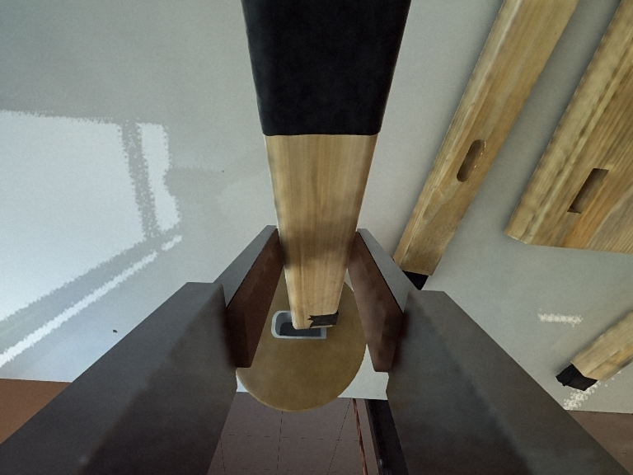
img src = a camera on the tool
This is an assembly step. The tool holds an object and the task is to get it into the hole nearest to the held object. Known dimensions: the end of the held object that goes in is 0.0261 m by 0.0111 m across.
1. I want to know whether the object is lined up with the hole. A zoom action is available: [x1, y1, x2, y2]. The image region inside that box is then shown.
[240, 210, 410, 380]
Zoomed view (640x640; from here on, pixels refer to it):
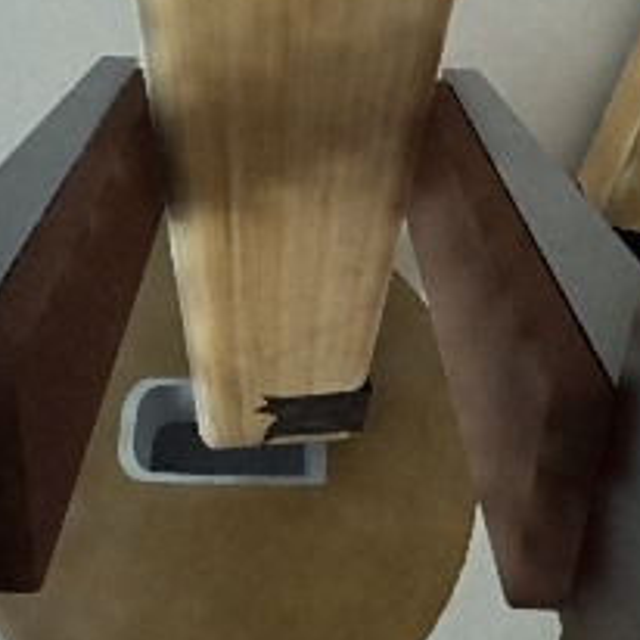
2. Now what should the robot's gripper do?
Swing the object's rear end 6° down in the image, pivoting on its leading end. Roll it 5° clockwise, as seen from its rear end. Shift the object 9.0 mm left and 1.4 mm down in the image. Then slide it straight in.
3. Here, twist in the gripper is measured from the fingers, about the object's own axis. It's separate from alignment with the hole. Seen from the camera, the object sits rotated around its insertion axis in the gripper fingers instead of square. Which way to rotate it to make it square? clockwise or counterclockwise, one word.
clockwise
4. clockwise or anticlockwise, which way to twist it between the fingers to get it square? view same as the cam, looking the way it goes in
clockwise
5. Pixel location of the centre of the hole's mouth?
[223, 427]
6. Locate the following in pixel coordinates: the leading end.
[277, 415]
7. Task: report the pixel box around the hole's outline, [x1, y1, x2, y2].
[133, 384, 311, 475]
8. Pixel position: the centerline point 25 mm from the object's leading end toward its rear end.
[280, 348]
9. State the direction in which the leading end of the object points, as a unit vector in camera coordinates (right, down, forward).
[-0.03, 0.68, 0.73]
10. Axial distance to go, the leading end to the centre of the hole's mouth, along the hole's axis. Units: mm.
Unclear from nearly end-on: roughly 0 to 10 mm. A side view would settle it.
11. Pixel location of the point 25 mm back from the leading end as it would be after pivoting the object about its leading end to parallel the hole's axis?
[280, 366]
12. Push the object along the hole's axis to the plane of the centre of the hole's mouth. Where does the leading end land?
[277, 419]
